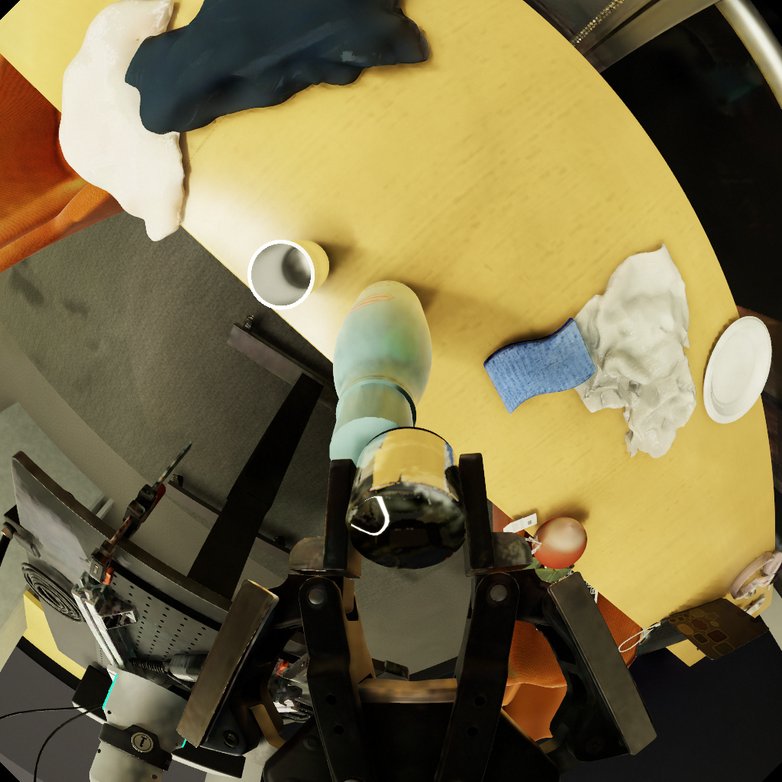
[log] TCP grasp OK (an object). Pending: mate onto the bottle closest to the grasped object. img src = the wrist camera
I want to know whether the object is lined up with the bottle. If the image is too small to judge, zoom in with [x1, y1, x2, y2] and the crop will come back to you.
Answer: [290, 310, 540, 560]
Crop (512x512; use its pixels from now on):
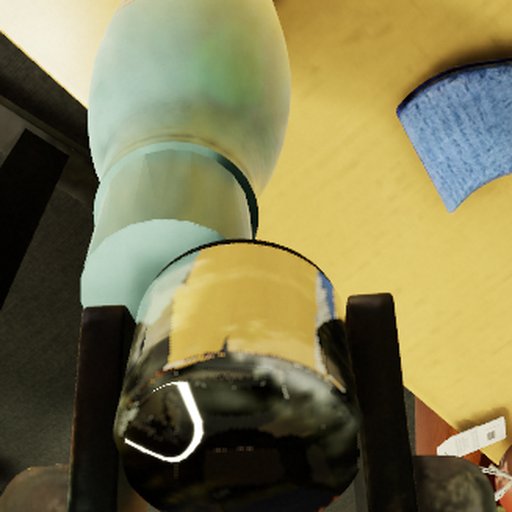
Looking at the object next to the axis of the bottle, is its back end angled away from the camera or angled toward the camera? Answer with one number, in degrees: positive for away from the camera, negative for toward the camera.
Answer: 1
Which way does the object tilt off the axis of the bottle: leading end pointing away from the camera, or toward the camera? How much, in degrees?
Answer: toward, 1 degree
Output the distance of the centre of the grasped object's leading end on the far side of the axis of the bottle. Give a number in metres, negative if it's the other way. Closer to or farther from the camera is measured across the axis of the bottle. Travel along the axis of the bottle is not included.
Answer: 0.0036
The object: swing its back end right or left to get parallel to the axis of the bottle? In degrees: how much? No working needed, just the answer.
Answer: right, 1 degree
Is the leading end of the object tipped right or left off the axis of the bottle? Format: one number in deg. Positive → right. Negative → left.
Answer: 1
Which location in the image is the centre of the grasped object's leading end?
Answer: (241, 324)
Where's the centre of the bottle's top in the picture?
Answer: (168, 297)
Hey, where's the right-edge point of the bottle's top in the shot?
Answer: (258, 300)
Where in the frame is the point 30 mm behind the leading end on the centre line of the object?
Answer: (242, 443)
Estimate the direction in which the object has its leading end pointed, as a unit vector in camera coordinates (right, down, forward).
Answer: [0.04, -0.42, 0.91]
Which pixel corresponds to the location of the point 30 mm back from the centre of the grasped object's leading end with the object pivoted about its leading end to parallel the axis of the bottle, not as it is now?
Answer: (245, 440)
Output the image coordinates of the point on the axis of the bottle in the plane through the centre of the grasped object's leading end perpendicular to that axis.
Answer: (167, 305)
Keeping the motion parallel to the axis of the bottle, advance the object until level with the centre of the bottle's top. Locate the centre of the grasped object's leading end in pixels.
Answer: (241, 316)
